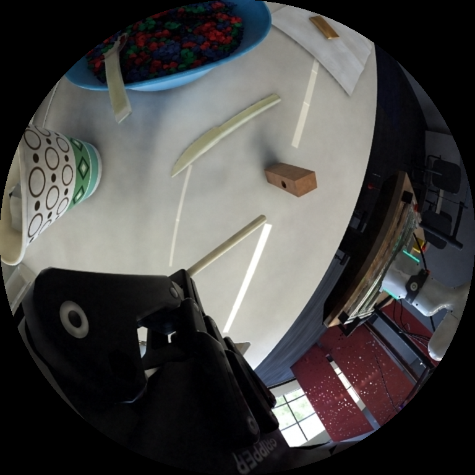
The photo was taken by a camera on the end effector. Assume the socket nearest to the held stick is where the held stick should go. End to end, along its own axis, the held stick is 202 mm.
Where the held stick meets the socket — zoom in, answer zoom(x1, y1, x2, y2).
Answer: zoom(230, 140, 330, 240)
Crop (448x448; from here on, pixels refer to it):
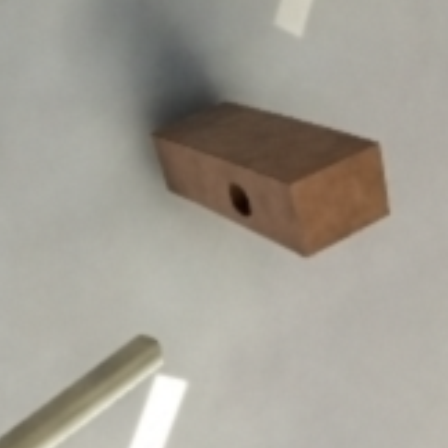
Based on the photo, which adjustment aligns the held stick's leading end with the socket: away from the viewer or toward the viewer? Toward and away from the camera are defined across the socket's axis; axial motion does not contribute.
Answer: away
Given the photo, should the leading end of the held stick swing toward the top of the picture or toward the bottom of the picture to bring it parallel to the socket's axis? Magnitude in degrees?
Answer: down, 6 degrees
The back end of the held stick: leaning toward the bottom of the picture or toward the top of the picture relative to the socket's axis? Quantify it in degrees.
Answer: down, 6 degrees
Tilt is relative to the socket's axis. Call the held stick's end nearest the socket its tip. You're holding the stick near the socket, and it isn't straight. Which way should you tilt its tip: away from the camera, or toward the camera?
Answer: toward
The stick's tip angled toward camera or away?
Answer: away
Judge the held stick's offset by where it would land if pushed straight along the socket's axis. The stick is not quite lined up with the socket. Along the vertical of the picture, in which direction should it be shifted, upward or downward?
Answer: Upward
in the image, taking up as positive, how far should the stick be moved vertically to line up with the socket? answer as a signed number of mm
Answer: +18.0 mm
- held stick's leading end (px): [152, 347]
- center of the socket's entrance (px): [239, 199]
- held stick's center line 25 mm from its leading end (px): [55, 421]
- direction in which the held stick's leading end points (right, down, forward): [0.75, -0.57, 0.32]
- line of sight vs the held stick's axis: 60 degrees
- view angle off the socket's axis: 64 degrees
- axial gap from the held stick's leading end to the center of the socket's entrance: 32.3 mm
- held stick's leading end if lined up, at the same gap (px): [105, 266]
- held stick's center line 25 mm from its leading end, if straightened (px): [38, 410]
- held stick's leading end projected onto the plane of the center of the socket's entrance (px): [286, 275]
